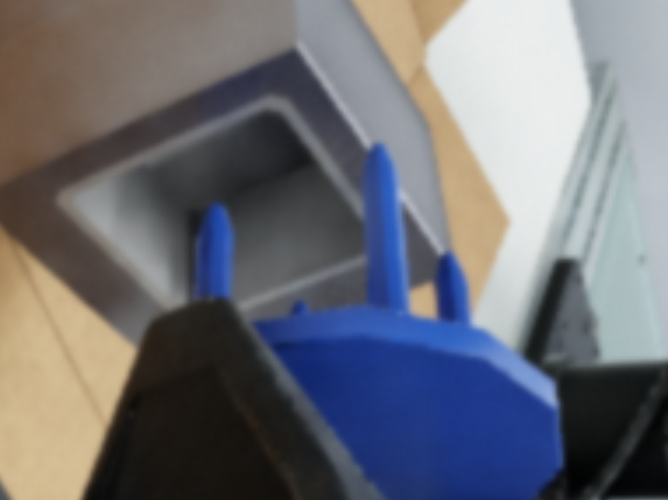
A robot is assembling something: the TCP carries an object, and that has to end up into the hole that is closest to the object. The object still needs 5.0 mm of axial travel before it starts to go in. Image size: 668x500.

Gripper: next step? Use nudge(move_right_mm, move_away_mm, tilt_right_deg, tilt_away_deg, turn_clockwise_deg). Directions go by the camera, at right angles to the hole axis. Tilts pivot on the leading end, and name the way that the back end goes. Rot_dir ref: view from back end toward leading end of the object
nudge(-14.8, 2.3, 3, 0, 0)
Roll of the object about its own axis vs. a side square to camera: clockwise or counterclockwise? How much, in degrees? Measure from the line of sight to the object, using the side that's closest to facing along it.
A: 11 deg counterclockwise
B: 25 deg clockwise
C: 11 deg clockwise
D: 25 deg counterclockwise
D
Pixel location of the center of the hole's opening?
[229, 223]
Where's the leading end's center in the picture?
[335, 231]
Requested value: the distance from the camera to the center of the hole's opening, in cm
16.9 cm
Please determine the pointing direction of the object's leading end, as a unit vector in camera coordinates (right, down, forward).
[-0.06, -0.81, 0.59]
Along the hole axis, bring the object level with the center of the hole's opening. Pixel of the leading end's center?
[332, 205]
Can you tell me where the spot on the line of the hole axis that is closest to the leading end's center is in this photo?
[229, 250]
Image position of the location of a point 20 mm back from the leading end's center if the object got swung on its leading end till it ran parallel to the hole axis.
[347, 348]
